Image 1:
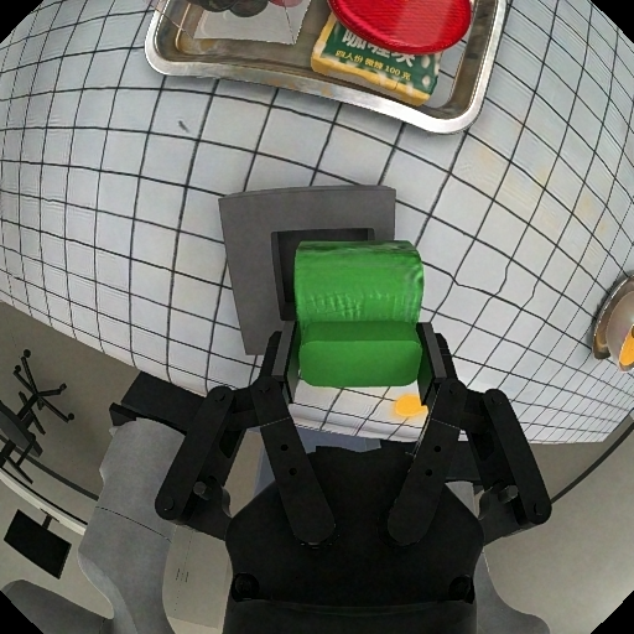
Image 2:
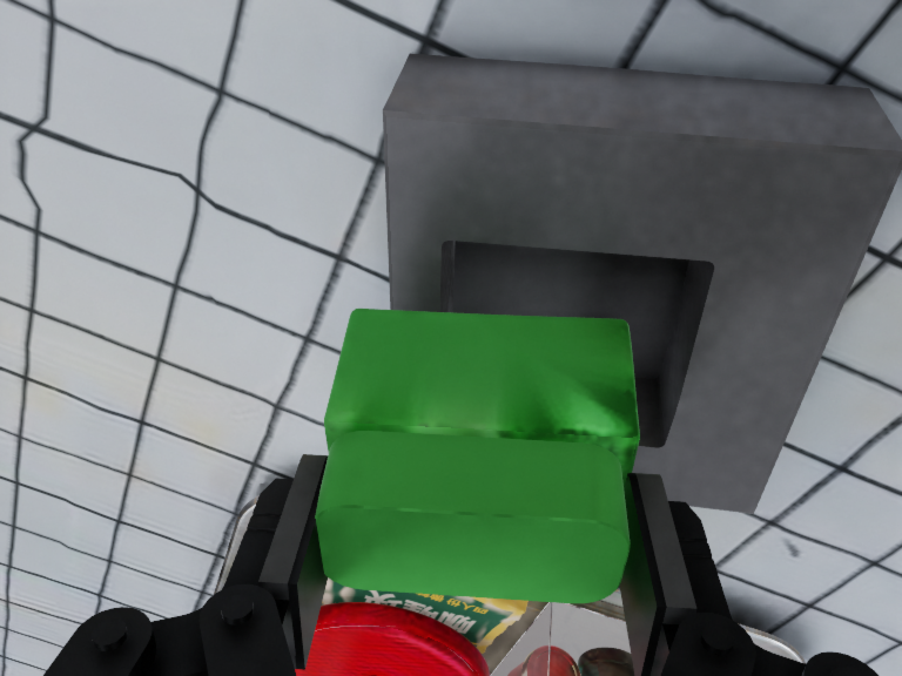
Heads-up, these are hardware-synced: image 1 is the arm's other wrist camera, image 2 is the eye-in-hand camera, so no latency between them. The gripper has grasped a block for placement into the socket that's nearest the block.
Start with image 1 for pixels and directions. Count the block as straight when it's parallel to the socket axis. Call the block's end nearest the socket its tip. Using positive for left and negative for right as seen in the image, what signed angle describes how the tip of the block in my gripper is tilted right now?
-4.0°

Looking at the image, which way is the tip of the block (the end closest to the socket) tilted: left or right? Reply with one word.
right

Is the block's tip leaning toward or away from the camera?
It's leaning away from the camera.

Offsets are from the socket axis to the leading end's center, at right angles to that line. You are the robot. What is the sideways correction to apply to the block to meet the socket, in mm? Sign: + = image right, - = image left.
-18.8 mm

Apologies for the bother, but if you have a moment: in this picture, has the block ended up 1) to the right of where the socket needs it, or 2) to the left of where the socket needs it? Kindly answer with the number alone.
1
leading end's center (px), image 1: x=355, y=289
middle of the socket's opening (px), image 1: x=324, y=277
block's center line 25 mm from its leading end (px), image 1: x=356, y=308
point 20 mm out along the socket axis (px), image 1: x=324, y=289
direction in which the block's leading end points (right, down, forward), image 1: [0.08, -0.49, 0.87]
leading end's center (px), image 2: x=484, y=405
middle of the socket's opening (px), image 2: x=562, y=351
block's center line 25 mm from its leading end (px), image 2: x=481, y=483
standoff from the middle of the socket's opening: 23.3 mm
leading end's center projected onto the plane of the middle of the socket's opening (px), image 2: x=493, y=345
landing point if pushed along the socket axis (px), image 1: x=351, y=275
